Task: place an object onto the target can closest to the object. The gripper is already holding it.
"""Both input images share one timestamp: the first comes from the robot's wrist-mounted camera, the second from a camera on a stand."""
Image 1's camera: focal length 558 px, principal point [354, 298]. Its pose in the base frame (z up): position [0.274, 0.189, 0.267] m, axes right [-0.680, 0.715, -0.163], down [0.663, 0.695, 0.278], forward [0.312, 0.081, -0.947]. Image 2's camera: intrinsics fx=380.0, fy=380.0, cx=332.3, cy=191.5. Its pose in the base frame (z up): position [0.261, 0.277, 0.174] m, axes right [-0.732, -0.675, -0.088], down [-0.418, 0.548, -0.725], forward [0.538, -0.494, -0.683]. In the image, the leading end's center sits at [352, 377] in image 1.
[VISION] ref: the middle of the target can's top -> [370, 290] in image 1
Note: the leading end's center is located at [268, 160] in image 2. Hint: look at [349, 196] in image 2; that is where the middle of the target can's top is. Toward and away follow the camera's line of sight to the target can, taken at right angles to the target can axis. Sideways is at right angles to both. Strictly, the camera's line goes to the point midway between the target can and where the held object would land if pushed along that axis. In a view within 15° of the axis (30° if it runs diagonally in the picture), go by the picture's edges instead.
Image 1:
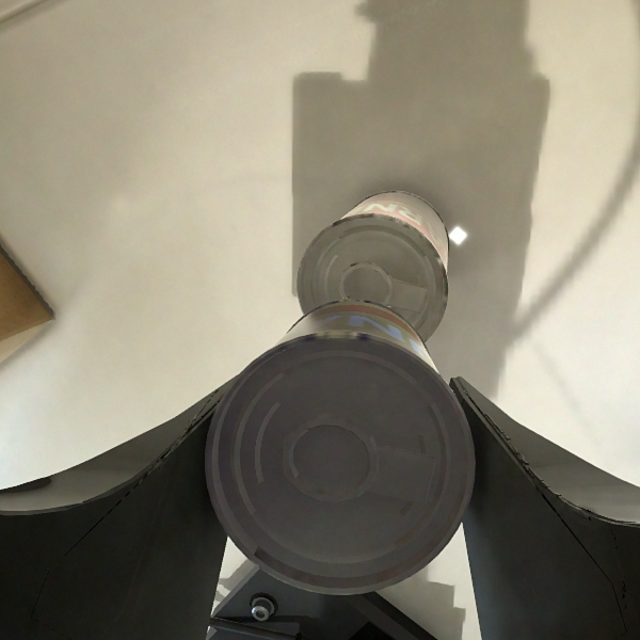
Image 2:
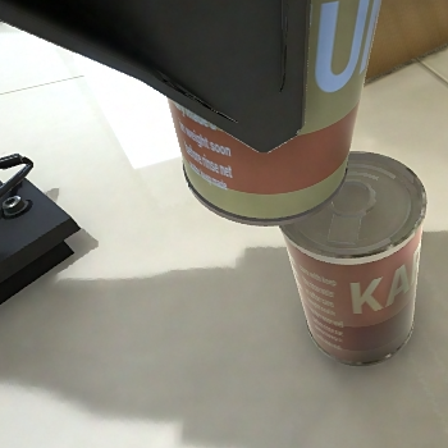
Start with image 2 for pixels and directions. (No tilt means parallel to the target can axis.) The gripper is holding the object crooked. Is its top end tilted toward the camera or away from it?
toward
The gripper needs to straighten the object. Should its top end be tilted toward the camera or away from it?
away
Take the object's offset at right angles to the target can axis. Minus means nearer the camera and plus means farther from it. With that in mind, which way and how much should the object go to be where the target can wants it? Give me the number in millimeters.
-7.3 mm
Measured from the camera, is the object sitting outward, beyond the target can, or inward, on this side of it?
Outward
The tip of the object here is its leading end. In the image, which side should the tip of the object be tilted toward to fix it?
Right
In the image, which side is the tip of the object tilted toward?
Left
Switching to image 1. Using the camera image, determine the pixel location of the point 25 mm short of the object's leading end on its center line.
[350, 396]
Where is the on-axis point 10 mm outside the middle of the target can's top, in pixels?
[366, 298]
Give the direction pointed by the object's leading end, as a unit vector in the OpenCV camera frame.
[0.03, -0.08, 1.00]
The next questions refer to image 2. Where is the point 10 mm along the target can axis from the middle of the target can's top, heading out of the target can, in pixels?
[347, 175]
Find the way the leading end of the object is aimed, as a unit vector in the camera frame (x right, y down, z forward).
[-0.12, 0.63, 0.77]
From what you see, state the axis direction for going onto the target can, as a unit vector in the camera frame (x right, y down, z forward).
[0.09, 0.72, 0.68]
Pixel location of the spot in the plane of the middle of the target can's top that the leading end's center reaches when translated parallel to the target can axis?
[277, 194]
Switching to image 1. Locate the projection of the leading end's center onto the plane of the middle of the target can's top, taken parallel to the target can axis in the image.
[360, 359]
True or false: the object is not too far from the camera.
False
